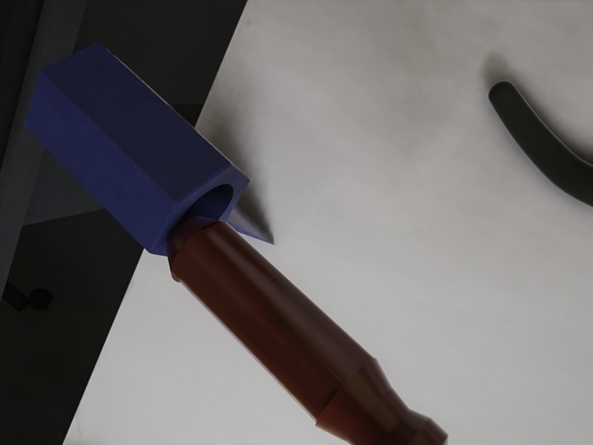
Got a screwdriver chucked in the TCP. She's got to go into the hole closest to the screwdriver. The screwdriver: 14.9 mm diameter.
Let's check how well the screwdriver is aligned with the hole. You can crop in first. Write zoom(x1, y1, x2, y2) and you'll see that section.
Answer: zoom(70, 130, 380, 440)
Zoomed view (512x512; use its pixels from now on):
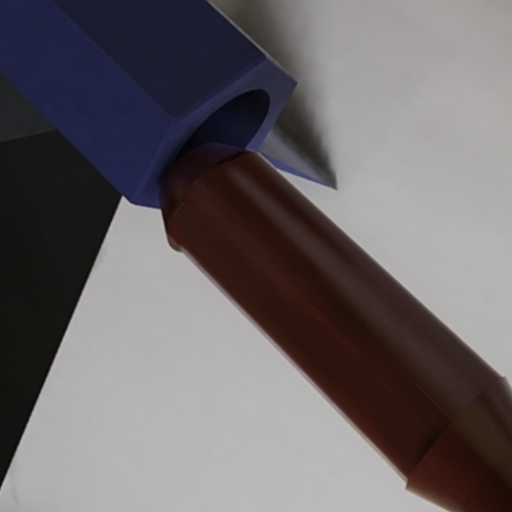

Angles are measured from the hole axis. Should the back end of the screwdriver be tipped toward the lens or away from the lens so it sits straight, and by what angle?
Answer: Away from the lens, 11°

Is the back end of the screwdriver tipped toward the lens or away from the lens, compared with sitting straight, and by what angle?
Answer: Toward the lens, 11°

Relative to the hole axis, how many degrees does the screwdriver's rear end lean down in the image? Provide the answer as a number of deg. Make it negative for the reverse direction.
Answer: -1

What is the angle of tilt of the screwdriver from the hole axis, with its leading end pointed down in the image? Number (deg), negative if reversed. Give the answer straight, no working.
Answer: +1

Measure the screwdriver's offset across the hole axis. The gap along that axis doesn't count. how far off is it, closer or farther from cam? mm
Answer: closer, 3 mm

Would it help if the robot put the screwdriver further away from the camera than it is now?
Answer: Yes

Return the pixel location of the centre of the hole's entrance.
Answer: [221, 140]

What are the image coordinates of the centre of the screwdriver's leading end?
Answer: [188, 171]

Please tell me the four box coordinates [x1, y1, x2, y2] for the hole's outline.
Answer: [168, 89, 270, 190]

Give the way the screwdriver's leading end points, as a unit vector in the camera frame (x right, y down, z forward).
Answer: [-0.70, -0.59, 0.40]

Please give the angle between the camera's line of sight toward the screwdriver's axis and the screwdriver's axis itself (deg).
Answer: 58 degrees

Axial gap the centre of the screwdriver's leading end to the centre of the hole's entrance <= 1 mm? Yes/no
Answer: yes

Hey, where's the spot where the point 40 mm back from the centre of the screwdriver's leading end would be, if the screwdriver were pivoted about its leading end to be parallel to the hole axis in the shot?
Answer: [436, 417]

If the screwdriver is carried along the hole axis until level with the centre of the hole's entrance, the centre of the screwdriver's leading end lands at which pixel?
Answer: [183, 166]
